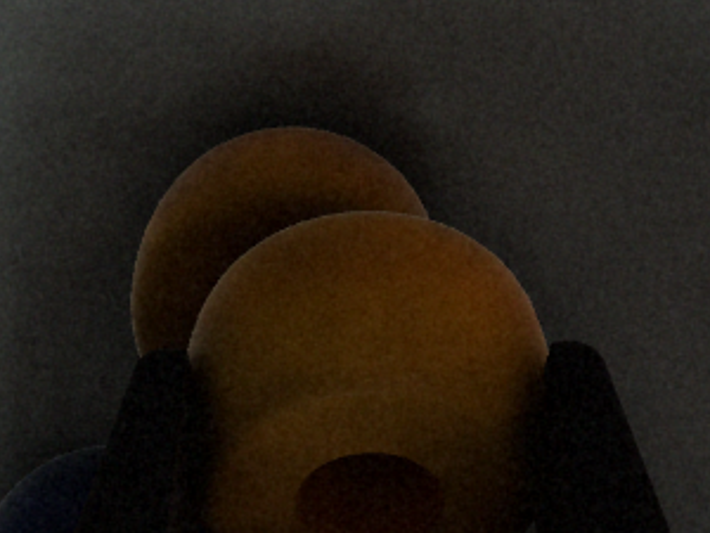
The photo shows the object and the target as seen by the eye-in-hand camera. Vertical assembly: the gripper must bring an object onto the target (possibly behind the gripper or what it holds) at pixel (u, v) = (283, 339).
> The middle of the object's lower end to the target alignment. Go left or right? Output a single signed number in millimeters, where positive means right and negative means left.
-7

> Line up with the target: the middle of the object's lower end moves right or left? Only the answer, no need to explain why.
Left

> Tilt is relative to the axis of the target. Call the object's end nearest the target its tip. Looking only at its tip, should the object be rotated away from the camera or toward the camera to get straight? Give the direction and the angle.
Away from the camera, 15°

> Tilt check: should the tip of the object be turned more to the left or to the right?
right

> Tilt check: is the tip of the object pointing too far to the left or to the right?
left

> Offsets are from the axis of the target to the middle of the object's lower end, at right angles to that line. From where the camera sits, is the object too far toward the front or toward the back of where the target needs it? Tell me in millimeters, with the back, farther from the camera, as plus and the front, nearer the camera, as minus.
-7 mm

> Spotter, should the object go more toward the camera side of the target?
No

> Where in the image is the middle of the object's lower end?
(367, 319)

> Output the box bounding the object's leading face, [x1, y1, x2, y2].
[207, 198, 523, 427]

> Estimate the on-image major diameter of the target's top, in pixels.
285 px

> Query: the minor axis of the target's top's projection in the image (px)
247 px

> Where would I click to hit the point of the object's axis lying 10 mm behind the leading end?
(368, 413)

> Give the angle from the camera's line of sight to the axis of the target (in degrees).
31°

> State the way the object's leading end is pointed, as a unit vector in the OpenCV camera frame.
[-0.05, -0.56, 0.82]

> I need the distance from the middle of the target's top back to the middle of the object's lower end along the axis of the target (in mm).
9 mm

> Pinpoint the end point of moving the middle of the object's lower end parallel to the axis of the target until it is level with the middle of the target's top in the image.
(368, 268)

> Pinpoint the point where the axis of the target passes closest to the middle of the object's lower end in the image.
(276, 393)
